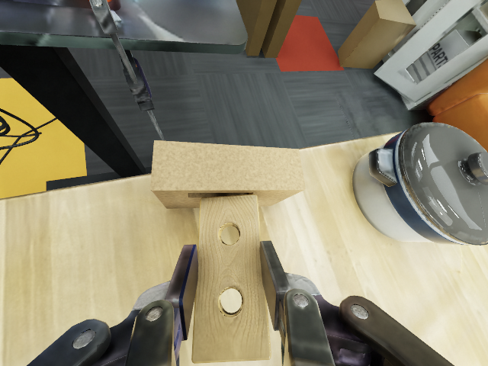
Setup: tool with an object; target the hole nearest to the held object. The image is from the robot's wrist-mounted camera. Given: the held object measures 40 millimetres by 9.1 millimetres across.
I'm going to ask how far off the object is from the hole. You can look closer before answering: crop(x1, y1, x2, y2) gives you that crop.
crop(80, 116, 330, 366)
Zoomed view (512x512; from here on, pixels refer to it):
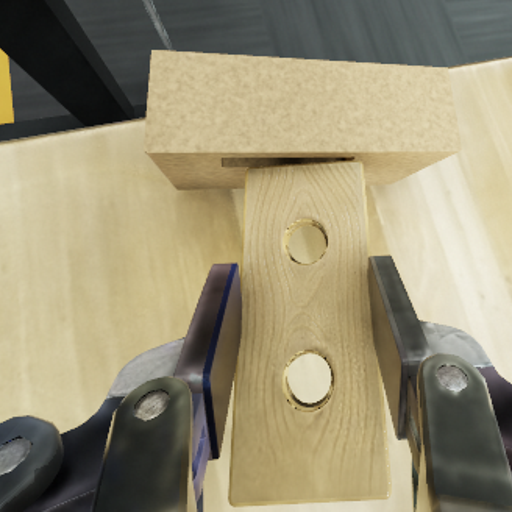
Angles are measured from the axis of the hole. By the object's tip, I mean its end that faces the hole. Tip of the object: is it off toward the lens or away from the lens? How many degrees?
Away from the lens, 9°
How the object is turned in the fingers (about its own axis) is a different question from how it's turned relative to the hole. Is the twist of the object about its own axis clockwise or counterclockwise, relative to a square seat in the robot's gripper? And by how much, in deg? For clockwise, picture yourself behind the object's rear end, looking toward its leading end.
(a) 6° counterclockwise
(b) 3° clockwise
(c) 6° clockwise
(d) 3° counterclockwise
a
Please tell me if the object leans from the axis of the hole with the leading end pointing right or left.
Right
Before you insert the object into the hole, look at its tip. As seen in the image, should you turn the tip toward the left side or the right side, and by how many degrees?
The left side, 2 degrees
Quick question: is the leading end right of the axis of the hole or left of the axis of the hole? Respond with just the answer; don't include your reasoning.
Right
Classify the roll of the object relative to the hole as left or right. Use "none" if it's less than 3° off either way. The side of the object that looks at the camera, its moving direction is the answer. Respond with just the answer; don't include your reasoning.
Left
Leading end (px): (305, 167)
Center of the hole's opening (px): (288, 162)
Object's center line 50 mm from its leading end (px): (308, 326)
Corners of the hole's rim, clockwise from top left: (220, 157), (356, 156), (345, 166), (222, 167)
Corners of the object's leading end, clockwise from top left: (245, 166), (362, 158), (361, 168), (251, 175)
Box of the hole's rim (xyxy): [220, 156, 356, 167]
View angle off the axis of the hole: 77°
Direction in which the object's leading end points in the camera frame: [-0.05, -0.90, 0.43]
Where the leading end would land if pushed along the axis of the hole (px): (305, 161)
